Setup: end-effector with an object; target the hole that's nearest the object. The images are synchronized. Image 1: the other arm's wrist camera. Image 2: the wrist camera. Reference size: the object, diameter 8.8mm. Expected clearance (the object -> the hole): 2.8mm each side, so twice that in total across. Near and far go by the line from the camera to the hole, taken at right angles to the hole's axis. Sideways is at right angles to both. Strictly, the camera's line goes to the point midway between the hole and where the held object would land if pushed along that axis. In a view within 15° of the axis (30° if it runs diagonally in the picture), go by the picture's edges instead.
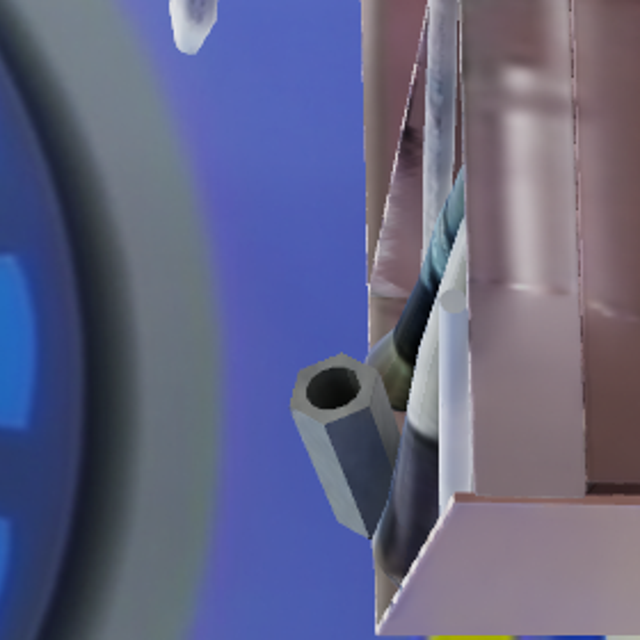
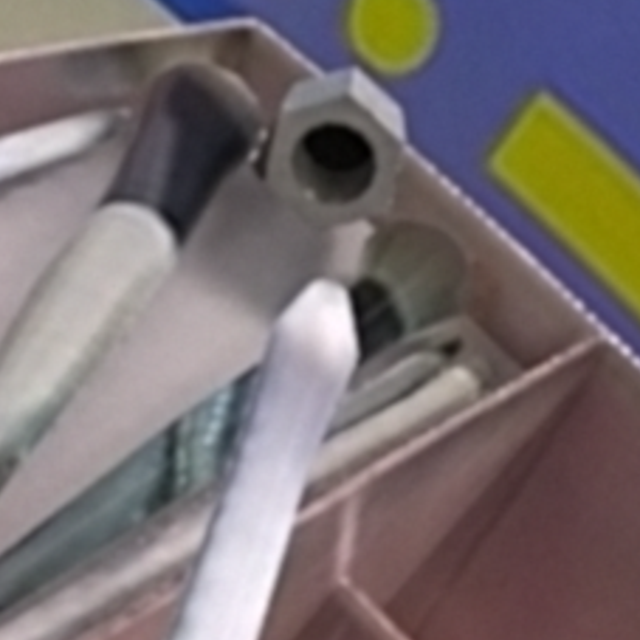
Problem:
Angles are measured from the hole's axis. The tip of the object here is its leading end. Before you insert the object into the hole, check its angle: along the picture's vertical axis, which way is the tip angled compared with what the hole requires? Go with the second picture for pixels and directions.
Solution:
Up

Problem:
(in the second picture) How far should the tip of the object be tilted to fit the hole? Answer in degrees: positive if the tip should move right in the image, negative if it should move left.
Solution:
-8.9°

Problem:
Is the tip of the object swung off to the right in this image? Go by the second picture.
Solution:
Yes.

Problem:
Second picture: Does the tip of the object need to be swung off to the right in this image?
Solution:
No.

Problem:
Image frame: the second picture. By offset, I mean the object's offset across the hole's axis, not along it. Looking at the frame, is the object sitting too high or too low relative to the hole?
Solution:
Too high

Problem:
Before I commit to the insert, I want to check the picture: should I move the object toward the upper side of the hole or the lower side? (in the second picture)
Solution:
Move it toward the lower side in the picture.

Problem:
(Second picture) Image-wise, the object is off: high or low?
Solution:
High

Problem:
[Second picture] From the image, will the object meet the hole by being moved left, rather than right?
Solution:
Yes

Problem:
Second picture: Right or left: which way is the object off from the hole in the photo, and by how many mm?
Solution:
Right, 2.3 mm

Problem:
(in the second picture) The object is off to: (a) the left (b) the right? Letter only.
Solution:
b
